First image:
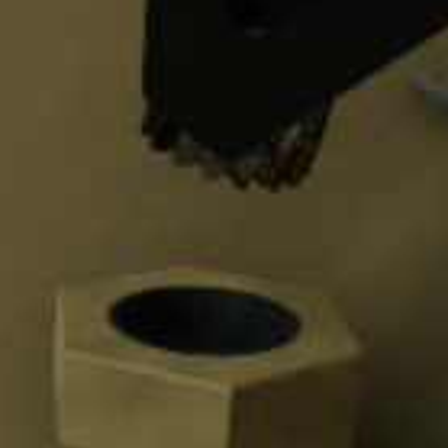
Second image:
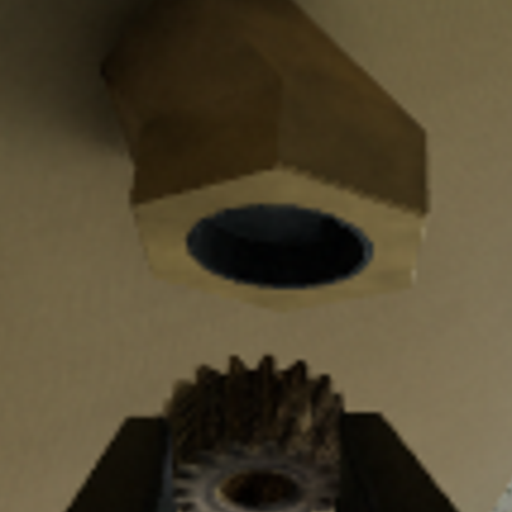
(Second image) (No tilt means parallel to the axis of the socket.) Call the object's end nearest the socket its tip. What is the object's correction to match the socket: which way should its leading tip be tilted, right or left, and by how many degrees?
Right, 4.7 degrees
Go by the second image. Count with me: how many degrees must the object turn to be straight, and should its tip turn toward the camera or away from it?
15.8 degrees, toward the camera.
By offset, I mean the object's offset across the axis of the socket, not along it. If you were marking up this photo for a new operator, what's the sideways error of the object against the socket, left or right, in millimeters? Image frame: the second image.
Left, 1.8 mm
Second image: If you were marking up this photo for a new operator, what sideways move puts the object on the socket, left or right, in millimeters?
Right, 1.8 mm
